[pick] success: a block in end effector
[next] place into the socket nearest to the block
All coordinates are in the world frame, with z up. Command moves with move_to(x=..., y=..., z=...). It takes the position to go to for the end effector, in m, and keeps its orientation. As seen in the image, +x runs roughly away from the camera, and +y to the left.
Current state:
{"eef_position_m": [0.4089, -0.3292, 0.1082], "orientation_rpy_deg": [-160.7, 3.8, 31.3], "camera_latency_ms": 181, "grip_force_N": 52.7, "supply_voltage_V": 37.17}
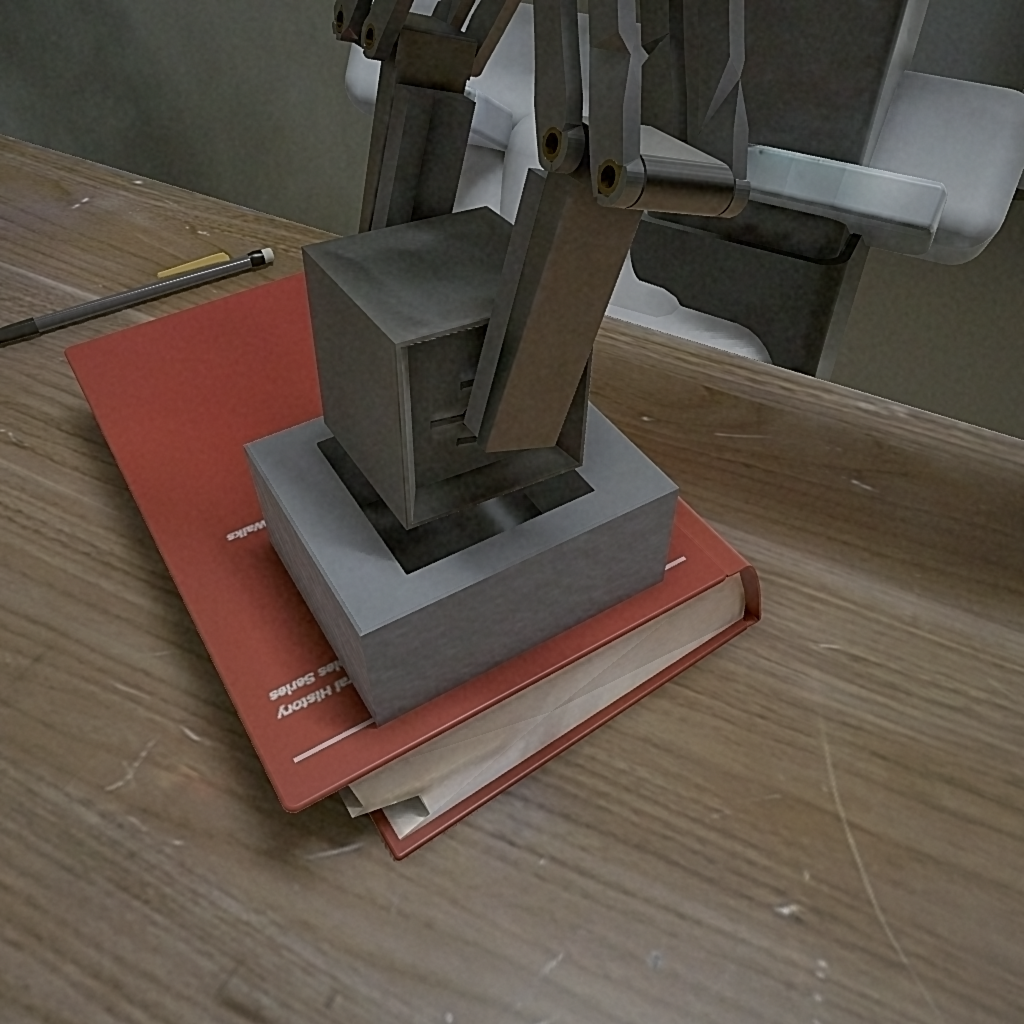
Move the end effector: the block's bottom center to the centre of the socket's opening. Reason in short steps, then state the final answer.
Now at [0.4089, -0.3292, 0.1082]
Move by [-0.0013, -0.0001, -0.0075]
x: 0.4089 - 0.0013 = 0.4076
y: -0.3292 - 0.0001 = -0.3293
z: 0.1082 - 0.0075 = 0.1007
So: move_to(x=0.4076, y=-0.3293, z=0.1007)
